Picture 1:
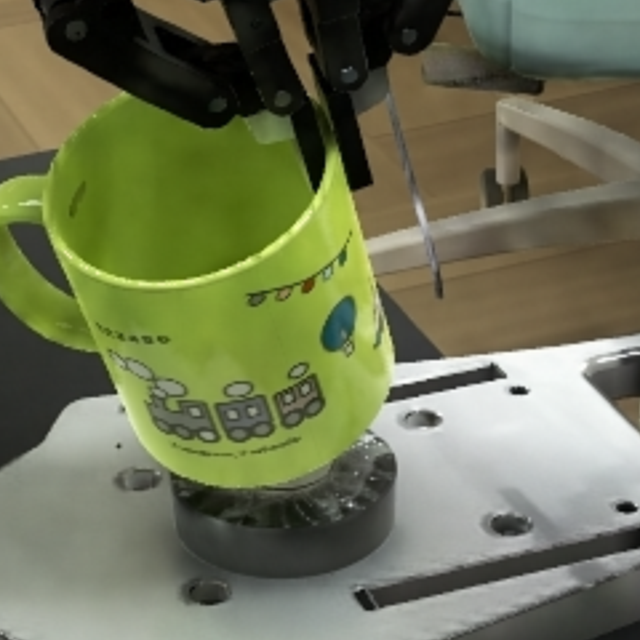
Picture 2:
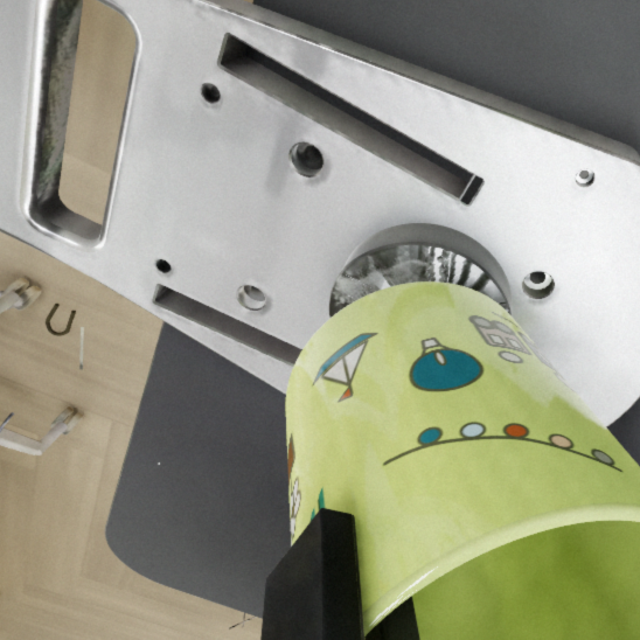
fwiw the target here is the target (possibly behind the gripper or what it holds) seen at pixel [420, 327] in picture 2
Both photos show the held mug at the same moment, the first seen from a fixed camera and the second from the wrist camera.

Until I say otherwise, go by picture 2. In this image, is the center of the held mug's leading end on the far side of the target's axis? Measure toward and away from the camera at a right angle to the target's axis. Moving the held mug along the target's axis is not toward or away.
Yes
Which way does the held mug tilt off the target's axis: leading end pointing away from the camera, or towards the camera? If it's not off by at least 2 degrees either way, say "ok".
Away
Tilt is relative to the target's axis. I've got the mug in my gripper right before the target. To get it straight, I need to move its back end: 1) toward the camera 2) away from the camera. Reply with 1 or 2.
2
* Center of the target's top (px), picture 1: (282, 465)
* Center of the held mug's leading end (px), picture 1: (260, 380)
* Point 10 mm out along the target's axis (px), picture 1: (281, 438)
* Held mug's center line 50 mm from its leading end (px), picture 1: (223, 276)
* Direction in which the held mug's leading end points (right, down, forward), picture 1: [0.28, 0.63, 0.72]
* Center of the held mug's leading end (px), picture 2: (414, 391)
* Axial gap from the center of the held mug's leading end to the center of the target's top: 29.6 mm
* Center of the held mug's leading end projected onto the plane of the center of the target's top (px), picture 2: (426, 339)
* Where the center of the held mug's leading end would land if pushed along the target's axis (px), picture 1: (264, 462)
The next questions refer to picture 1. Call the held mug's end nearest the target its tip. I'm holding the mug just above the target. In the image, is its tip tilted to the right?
Yes
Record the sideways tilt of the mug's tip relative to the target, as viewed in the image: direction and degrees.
Right, 11°
